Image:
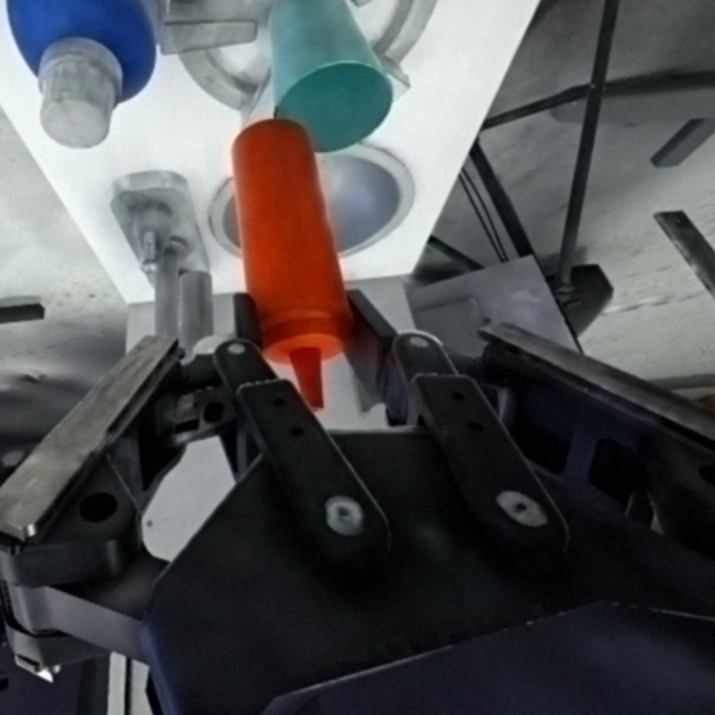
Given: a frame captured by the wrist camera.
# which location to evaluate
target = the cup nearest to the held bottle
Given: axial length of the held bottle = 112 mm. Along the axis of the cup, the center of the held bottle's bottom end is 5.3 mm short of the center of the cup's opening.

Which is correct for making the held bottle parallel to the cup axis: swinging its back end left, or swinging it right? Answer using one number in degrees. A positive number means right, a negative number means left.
0
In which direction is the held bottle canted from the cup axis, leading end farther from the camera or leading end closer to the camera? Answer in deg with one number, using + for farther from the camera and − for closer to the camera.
1
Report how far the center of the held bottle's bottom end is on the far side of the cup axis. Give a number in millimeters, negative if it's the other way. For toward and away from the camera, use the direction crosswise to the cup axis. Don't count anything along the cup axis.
6
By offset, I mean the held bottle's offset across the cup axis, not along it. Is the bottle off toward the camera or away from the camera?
away from the camera
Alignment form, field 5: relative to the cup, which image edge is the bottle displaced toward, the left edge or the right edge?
Left edge
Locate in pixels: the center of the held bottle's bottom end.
[270, 148]
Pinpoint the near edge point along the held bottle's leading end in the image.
[261, 118]
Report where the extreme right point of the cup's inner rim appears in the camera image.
[390, 96]
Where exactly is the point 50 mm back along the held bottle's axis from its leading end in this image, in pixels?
[286, 243]
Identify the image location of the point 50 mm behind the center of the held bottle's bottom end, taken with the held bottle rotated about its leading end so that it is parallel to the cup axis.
[286, 245]
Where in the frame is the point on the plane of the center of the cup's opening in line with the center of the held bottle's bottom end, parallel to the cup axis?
[269, 139]
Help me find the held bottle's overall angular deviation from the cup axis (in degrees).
1 degree
